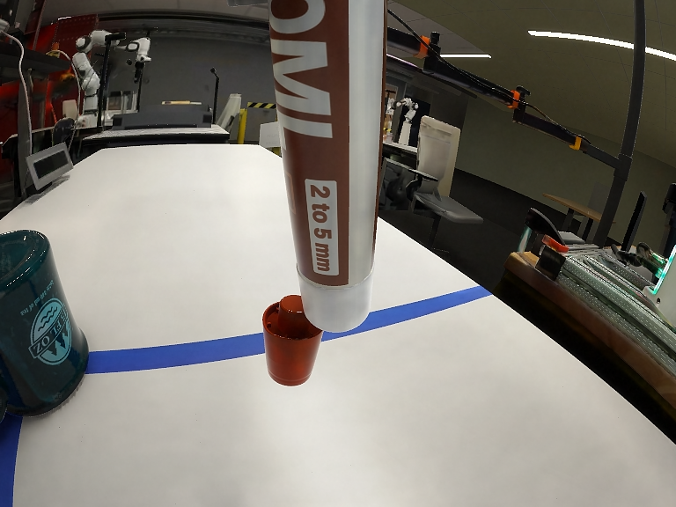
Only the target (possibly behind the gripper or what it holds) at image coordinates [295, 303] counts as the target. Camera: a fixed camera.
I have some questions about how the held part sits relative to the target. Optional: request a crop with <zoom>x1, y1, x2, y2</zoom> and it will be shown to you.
<zoom>260, 200, 430, 370</zoom>
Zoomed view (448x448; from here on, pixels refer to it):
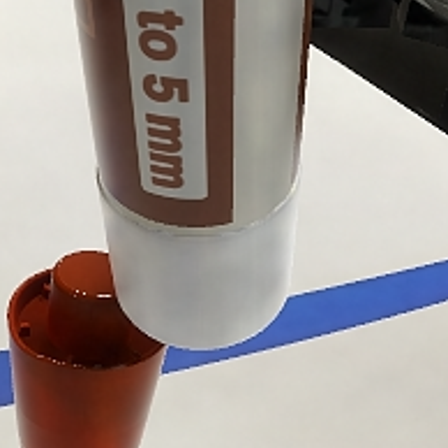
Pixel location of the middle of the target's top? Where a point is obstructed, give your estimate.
(94,272)
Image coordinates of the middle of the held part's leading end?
(202,277)
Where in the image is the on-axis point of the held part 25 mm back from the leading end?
(195,79)
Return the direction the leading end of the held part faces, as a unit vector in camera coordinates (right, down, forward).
[0.02, 0.74, 0.67]
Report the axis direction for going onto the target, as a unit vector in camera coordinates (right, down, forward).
[-0.16, 0.89, 0.43]
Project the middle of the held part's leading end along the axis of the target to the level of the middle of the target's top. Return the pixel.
(197,303)
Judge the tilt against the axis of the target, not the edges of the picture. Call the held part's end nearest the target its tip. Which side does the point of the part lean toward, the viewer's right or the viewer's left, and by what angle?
The viewer's right, 9°
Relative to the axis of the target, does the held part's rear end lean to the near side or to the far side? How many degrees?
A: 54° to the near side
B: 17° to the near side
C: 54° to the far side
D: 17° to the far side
B
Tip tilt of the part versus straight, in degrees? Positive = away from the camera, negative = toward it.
+17°
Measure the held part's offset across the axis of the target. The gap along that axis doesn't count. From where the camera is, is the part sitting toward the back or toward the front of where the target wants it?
front
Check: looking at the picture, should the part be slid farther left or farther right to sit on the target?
Farther left
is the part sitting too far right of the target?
yes
